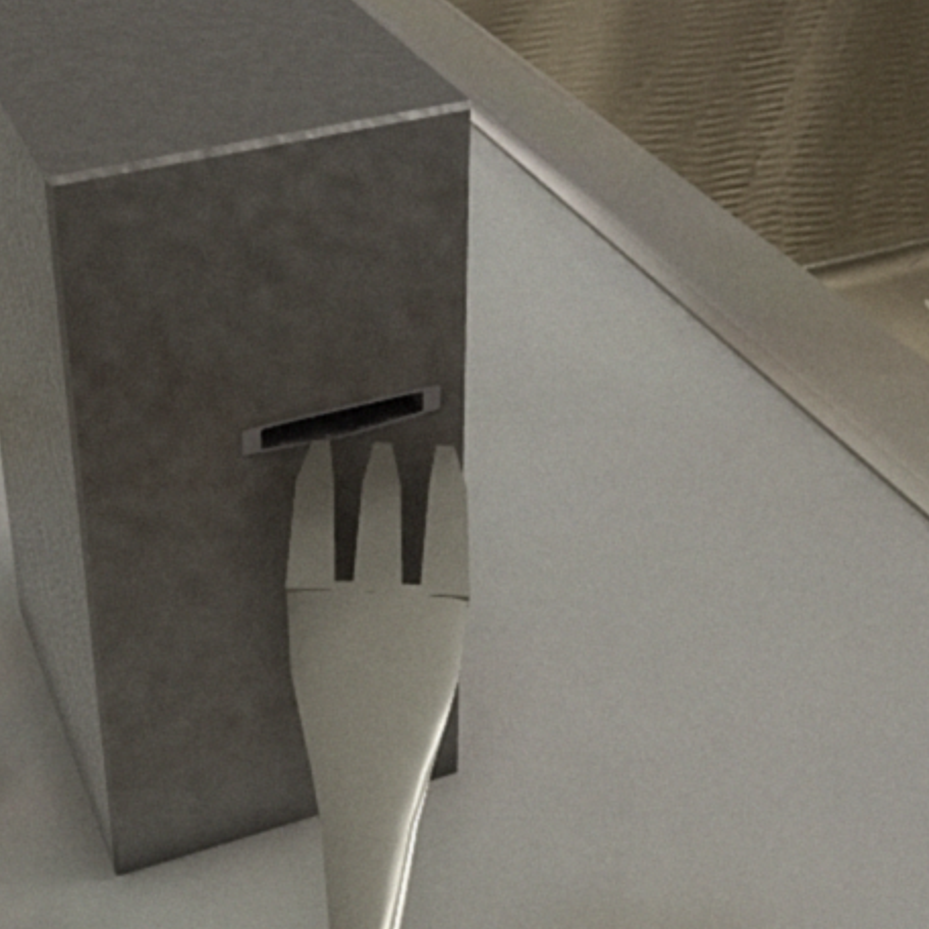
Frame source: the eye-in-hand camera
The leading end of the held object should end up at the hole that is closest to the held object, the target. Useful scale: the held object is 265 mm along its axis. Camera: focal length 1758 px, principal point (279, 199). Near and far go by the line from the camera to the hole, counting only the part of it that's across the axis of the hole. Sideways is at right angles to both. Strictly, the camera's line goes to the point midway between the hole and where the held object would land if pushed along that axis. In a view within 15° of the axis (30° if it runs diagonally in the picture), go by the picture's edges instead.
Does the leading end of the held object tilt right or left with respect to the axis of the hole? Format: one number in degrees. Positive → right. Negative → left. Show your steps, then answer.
Leading end at (382, 448)
30 mm back along its center line: (372, 727)
If it were straight, that would be at (534, 653)
The difference has a component of 176.5 px left
At about 12.76 px/mm, that's 176.5 / 12.76 = 13.8 mm
Its tail end leans asin(13.8 / 30) = 27° that way, so its leading end points right
So: +27
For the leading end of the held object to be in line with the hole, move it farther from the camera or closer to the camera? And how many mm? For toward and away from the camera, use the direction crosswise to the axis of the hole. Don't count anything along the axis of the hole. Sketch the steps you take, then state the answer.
Leading end at (382, 448), hole at (343, 421)
Gap along the axis ≈ 4.9 mm
Pushed straight in, it lands at (362, 420)
Its miss has a component of 10.0 px farther from the camera
Scale that way ≈ 8.19 px/mm
Offset = 10.0 / 8.19 = 1.2 mm
So: 1.2 mm closer
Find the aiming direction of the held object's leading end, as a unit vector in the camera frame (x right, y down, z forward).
[0.07, -0.63, 0.77]
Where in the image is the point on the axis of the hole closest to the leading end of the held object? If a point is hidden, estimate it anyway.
(363, 449)
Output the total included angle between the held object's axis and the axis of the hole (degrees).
27
